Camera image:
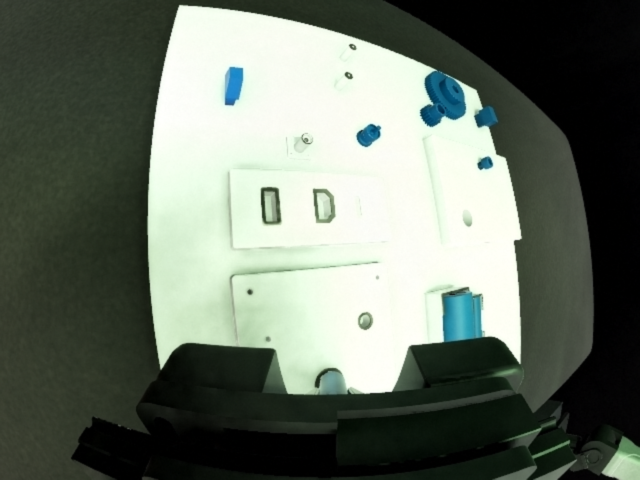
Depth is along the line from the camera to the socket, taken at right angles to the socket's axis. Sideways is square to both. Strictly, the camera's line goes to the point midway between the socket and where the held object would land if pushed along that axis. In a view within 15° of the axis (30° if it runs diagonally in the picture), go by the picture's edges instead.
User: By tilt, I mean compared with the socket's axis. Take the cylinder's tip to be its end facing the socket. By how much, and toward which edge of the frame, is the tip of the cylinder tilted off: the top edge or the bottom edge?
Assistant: 14° toward the top edge
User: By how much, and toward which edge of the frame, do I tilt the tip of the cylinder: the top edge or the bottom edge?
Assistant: 14° toward the bottom edge
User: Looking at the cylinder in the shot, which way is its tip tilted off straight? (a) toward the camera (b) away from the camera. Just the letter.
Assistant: b
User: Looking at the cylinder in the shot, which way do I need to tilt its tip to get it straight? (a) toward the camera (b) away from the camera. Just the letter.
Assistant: a
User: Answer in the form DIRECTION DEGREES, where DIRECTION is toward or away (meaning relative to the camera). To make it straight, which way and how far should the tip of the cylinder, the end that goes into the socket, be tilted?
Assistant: toward 24
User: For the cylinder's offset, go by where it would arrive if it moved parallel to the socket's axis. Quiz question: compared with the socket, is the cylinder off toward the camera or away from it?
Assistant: Toward it
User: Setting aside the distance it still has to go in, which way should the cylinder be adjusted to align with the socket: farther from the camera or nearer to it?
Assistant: Farther
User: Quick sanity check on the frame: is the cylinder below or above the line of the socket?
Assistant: Above
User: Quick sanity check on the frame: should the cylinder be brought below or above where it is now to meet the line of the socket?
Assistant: Below
